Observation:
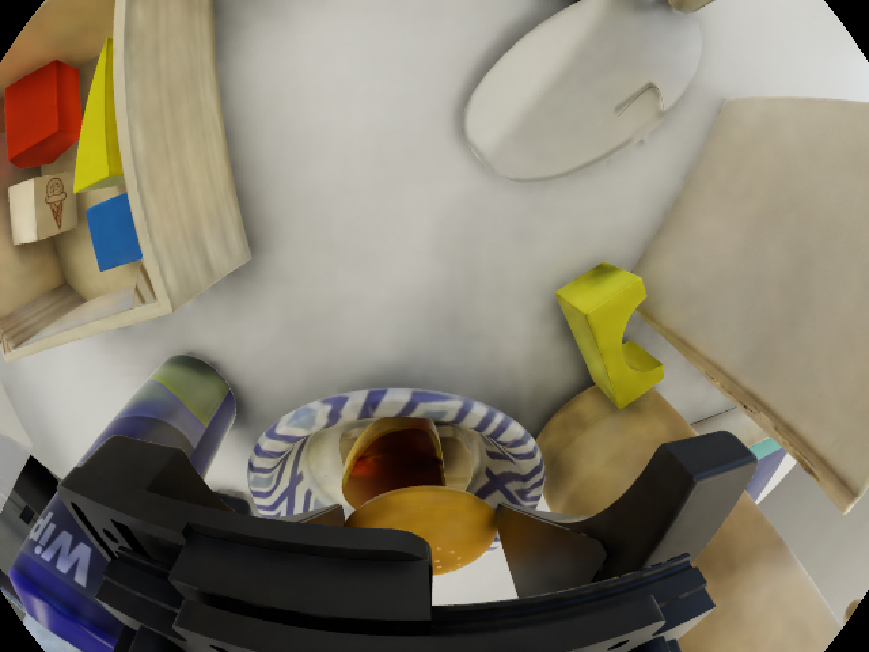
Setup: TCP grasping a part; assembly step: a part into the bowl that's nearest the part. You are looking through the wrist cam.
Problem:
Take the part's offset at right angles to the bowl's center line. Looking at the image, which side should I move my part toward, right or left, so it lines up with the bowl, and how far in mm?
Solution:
Left, 10 mm

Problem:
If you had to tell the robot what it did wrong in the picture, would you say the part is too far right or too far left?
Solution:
I'd say it's too far right.
